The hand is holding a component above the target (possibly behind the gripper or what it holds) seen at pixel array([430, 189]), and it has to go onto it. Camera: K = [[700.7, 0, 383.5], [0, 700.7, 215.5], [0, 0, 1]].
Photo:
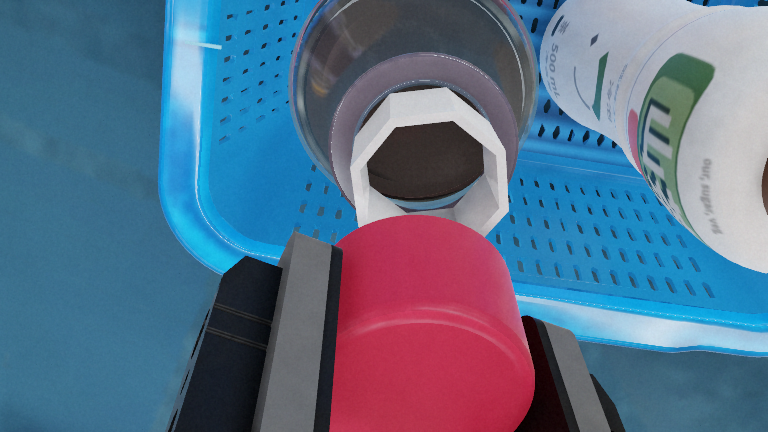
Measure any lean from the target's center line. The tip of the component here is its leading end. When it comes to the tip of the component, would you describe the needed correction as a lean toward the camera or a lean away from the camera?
Away

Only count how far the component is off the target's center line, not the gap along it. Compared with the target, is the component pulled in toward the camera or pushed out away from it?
Pushed out

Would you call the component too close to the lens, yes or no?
No

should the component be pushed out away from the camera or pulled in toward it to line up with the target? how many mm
pulled in toward the camera, 14.9 mm

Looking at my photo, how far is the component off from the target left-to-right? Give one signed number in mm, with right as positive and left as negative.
-4.6 mm

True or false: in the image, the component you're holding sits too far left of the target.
True
